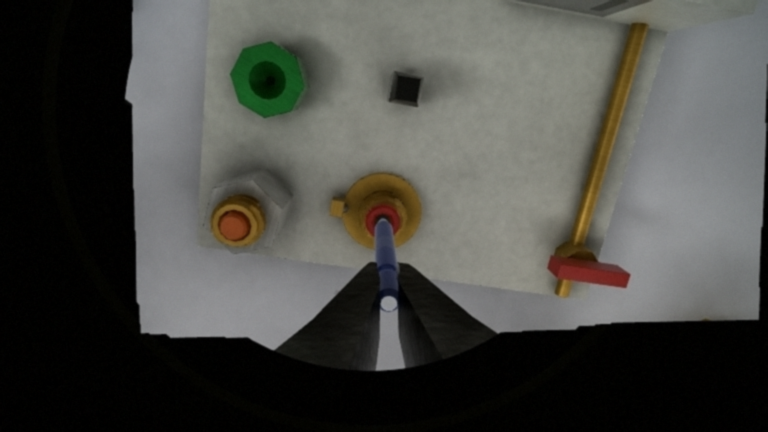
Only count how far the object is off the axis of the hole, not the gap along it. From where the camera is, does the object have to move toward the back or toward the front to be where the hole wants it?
back
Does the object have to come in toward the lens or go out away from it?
out
